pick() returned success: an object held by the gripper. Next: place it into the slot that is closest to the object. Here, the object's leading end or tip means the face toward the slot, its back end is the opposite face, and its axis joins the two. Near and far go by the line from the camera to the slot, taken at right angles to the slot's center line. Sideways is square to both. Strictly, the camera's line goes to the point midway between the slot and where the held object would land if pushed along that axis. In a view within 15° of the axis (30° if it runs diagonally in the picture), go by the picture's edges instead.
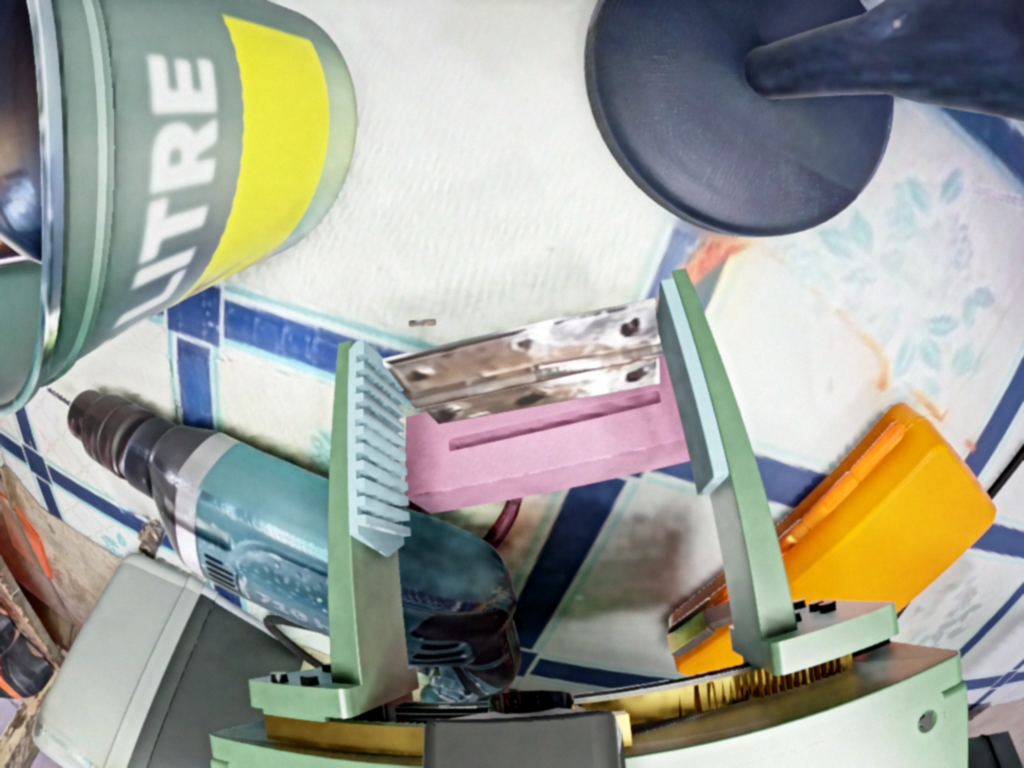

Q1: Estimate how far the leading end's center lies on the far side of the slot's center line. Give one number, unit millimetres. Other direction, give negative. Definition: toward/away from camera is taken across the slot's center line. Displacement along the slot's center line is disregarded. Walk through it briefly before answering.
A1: Leading end at (546, 403), slot at (550, 422)
Gap along the axis ≈ 14.8 mm
Pushed straight in, it lands at (558, 423)
Its miss has a component of 4.8 px closer to the camera
Scale that way ≈ 2.62 px/mm
Offset = 4.8 / 2.62 = 1.8 mm
Final answer: -1.8
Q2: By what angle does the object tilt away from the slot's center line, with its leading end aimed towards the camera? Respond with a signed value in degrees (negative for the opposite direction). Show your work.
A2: If it were straight, the object would be seen about 31° from end-on
It's seen about 29° from end-on
Its back end leans 31 - 29 = 2° closer to the camera, so its leading end points farther from the camera
Final answer: -2
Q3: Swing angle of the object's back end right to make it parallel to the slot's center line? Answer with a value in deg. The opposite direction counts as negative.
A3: -5
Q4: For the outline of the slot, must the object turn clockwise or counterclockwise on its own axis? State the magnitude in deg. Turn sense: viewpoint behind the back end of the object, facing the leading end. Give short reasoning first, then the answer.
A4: Across its leading end, its midline runs from (438, 423) to (658, 381)
Matched to the slot, that would run from (438, 422) to (658, 382)
So it's rolled about 0°
Final answer: 0 degrees
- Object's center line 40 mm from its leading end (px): (521, 327)
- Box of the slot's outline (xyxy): [448, 392, 660, 450]
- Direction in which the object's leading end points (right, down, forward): [0.21, 0.49, 0.85]
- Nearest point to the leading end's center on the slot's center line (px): (538, 402)
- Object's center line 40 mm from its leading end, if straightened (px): (504, 328)
